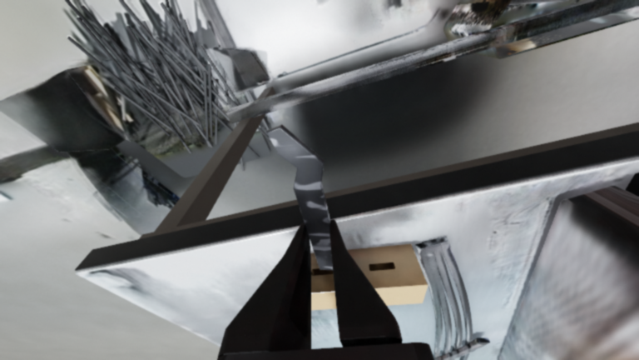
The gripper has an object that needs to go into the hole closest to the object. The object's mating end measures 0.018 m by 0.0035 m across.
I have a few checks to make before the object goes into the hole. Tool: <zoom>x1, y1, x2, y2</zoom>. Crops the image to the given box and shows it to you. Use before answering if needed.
<zoom>290, 210, 390, 310</zoom>
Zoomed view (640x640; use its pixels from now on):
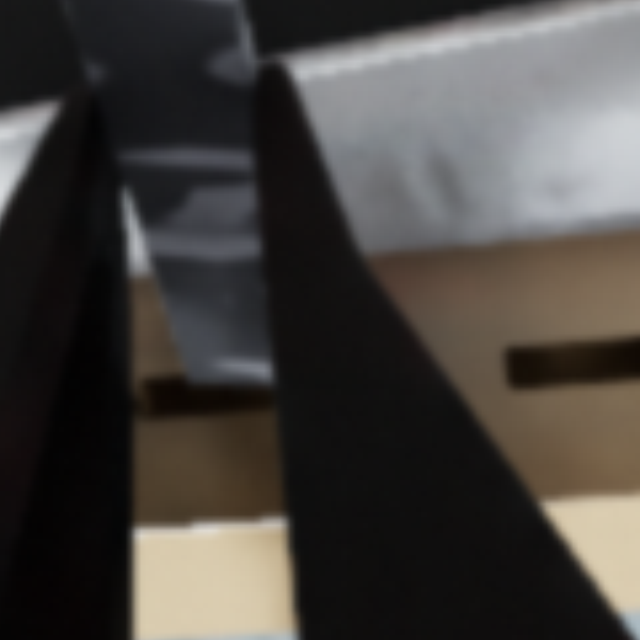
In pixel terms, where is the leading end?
(256, 375)
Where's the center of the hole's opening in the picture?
(212, 393)
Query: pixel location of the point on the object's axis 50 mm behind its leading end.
(189, 131)
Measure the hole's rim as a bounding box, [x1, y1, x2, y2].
[134, 365, 291, 421]
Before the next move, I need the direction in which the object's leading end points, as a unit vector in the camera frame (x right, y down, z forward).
[0.18, 0.78, 0.60]
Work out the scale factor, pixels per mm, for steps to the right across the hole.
7.7
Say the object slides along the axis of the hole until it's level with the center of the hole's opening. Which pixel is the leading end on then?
(257, 378)
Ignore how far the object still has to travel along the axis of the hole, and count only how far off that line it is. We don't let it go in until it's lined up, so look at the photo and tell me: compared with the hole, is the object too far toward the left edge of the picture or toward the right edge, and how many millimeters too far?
Toward the right edge, 6.1 mm
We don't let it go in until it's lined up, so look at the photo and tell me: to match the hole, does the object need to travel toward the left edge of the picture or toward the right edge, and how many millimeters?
Toward the left edge, 6.1 mm
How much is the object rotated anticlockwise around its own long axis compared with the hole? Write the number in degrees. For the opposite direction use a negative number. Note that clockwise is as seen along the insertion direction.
-8
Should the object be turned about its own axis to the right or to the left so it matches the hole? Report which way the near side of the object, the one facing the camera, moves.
Right
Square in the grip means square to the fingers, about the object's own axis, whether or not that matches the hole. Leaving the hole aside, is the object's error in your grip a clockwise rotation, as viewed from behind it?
Yes
